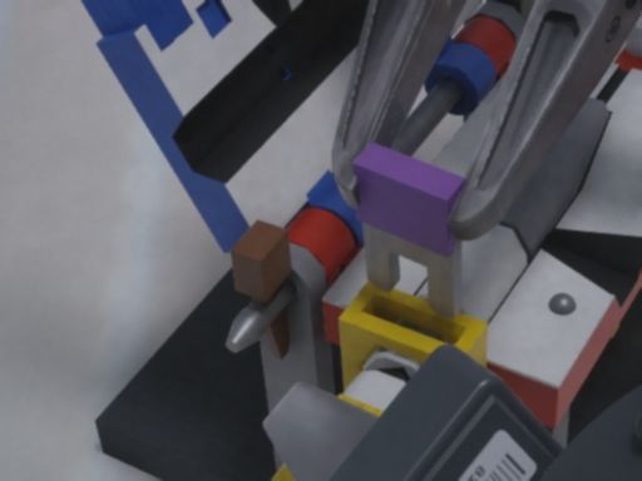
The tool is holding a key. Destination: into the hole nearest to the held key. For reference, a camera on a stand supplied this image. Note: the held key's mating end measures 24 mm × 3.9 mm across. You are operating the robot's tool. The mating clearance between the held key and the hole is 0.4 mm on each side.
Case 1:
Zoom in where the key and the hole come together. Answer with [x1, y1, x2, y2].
[260, 100, 560, 400]
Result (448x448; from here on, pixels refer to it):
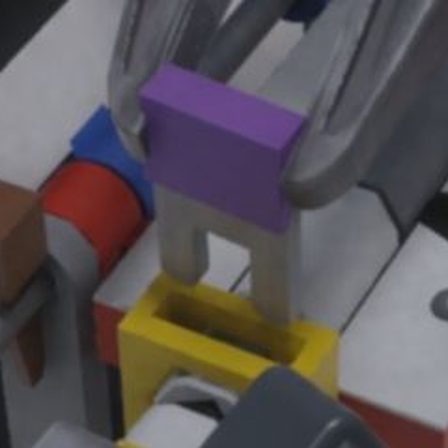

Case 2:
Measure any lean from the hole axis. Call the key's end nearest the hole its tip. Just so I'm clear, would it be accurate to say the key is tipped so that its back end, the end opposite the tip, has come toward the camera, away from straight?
Yes

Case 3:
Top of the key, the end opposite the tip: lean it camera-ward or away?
Away

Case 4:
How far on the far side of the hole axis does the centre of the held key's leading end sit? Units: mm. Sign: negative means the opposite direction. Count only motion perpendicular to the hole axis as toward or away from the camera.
3

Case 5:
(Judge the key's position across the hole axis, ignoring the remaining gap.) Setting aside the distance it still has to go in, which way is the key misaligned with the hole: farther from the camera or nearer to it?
Farther

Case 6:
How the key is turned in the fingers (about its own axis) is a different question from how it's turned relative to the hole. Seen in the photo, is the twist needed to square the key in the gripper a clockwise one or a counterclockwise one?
It's a counterclockwise twist.

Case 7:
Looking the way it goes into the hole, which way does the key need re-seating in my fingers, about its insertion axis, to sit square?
Counterclockwise

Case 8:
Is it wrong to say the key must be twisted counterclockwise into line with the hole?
No

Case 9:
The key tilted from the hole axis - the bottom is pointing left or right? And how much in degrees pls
1° right
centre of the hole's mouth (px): [228, 327]
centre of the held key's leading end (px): [230, 300]
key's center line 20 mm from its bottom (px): [226, 212]
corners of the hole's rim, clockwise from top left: [169, 289], [307, 340], [289, 367], [150, 314]
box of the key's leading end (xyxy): [166, 269, 297, 333]
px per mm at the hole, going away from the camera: 4.5
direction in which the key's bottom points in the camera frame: [0.08, 0.69, 0.72]
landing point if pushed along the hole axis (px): [231, 316]
